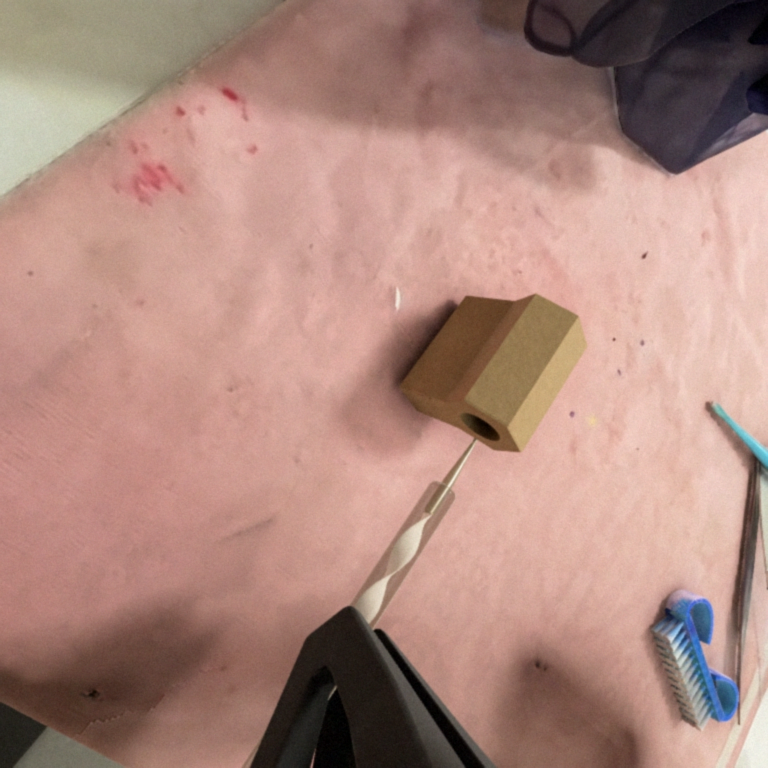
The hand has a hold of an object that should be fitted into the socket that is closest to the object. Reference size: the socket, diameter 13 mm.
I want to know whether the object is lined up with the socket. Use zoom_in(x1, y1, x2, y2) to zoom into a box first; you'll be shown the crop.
zoom_in(400, 380, 550, 530)
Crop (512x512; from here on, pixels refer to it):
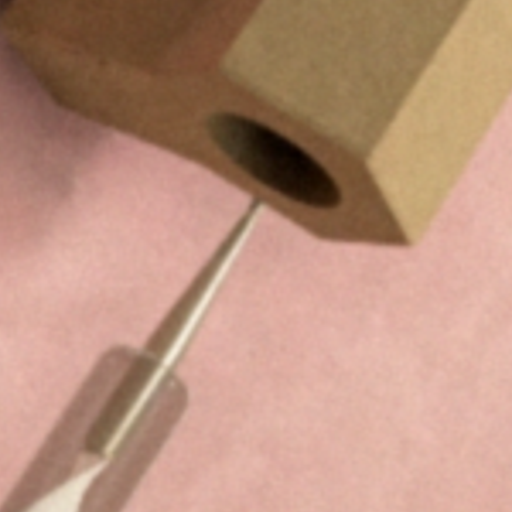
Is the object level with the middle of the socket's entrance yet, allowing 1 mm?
No
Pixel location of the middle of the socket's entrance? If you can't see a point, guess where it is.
[272, 160]
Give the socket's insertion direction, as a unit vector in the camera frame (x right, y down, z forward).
[0.57, -0.77, 0.29]
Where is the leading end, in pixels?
[261, 199]
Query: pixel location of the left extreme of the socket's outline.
[205, 117]
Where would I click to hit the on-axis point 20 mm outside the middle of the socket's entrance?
[142, 357]
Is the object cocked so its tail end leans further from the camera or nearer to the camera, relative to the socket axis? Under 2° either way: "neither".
Nearer
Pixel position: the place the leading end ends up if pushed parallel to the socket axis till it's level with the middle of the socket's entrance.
[293, 150]
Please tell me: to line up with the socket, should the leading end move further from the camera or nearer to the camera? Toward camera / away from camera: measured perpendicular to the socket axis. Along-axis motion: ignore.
Further
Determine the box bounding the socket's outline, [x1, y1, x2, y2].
[205, 111, 341, 207]
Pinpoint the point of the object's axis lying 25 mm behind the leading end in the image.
[93, 459]
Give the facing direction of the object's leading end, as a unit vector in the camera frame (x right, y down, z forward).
[0.57, -0.74, 0.36]
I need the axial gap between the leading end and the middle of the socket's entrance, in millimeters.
5 mm
